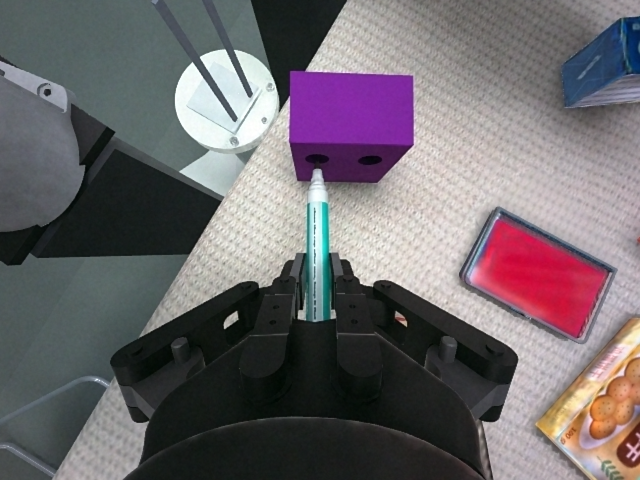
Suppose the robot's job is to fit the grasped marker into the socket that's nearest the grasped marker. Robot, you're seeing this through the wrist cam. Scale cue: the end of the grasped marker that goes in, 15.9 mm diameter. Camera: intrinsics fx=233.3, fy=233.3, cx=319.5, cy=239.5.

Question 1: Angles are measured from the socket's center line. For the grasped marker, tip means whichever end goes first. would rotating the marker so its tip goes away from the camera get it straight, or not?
no
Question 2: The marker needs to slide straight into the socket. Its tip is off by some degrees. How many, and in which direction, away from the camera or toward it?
11 degrees, away from the camera.
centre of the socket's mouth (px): [317, 159]
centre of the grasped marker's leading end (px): [317, 162]
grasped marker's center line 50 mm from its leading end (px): [317, 223]
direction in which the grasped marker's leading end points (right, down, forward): [-0.01, -0.97, 0.24]
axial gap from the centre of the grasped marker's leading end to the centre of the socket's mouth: 2 mm
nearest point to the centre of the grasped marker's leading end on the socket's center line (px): [317, 161]
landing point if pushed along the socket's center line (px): [317, 160]
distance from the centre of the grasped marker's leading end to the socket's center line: 2 mm
